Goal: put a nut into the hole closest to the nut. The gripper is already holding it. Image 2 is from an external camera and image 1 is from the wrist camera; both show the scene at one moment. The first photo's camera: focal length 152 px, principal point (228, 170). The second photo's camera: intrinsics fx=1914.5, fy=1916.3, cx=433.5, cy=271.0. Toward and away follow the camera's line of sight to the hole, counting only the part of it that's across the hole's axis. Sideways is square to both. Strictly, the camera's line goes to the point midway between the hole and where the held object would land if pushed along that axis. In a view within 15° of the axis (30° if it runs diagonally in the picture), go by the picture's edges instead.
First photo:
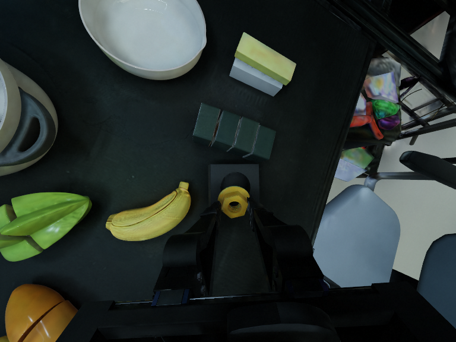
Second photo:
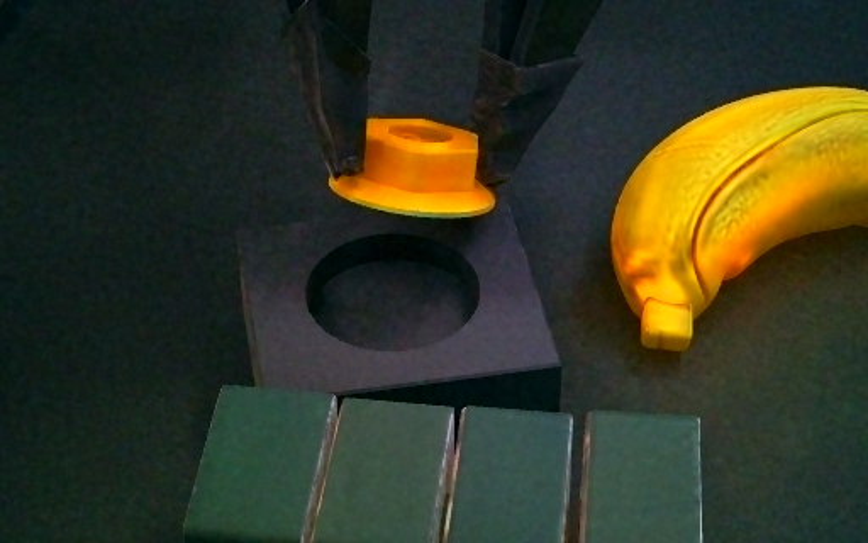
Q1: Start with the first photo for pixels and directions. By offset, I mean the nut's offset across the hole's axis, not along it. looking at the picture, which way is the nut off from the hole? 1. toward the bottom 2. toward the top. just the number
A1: 1

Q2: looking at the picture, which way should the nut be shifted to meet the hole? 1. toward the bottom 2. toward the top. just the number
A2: 2

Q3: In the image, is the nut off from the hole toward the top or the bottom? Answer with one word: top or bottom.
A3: bottom

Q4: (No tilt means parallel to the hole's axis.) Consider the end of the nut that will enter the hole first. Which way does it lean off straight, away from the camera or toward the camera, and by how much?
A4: Away from the camera, 2°

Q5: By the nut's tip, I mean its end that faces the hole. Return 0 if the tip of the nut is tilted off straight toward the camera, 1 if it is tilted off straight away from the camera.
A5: 1

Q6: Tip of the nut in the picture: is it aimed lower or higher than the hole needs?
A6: higher
